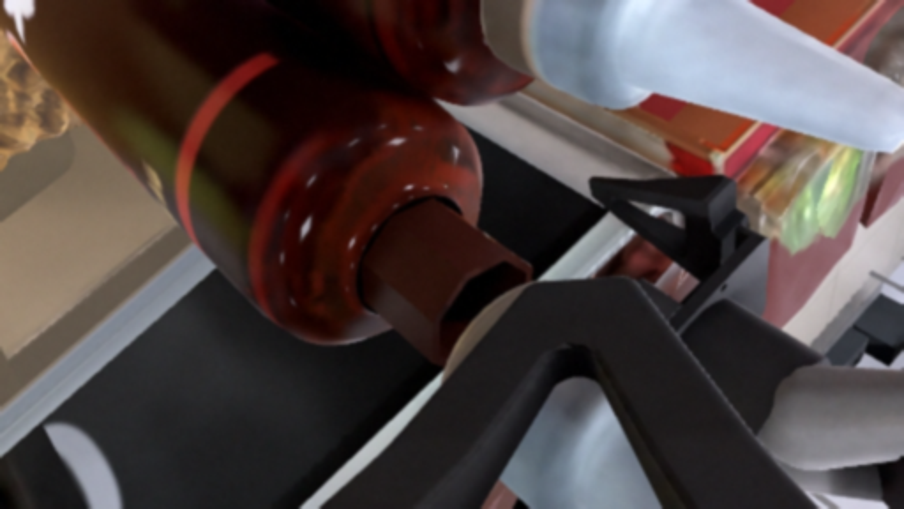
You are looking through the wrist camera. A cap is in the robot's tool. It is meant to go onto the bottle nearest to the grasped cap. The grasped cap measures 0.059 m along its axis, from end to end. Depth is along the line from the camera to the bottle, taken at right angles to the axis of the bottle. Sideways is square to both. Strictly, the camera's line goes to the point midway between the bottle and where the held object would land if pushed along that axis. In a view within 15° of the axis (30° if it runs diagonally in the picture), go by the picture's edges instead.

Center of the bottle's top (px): [483, 314]
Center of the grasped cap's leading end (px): [515, 363]
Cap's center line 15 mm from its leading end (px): [585, 420]
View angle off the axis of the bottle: 58.4°
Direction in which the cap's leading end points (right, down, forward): [-0.57, -0.42, 0.71]
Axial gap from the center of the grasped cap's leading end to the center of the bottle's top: 11.0 mm
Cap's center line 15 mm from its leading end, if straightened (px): [591, 425]
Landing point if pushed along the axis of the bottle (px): [466, 323]
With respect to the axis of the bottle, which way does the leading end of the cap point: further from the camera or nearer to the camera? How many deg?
9.0° further
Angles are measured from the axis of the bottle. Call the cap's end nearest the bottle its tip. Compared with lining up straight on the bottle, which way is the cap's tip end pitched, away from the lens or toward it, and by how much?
Away from the lens, 9.0°
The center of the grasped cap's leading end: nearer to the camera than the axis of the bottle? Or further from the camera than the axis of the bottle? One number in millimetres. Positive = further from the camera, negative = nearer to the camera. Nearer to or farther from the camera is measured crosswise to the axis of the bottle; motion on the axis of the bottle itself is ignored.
-2.3
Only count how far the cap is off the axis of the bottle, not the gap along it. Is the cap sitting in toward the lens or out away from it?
in
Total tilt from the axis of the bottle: 9.0°
